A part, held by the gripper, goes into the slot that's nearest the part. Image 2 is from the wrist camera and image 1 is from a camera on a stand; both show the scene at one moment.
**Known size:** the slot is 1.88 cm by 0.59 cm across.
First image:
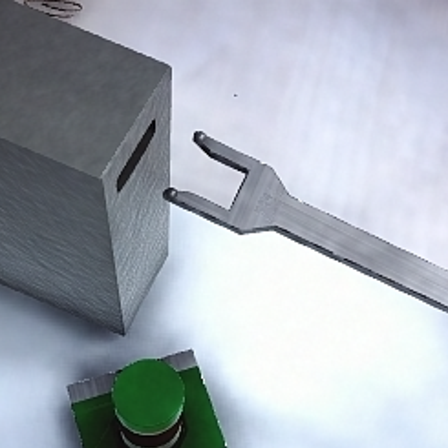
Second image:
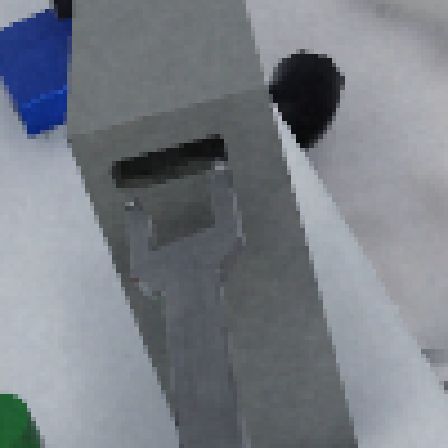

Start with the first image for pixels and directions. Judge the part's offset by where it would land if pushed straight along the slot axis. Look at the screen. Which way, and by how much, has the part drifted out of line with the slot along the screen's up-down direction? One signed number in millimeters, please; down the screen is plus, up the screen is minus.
-2.1 mm

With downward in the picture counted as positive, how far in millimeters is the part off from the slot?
-2.1 mm

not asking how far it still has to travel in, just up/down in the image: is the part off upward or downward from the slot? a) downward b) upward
b

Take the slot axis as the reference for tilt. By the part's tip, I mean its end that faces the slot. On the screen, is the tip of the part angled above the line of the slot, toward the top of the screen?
Yes

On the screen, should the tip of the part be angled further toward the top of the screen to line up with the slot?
No

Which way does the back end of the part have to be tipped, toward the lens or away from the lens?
Toward the lens
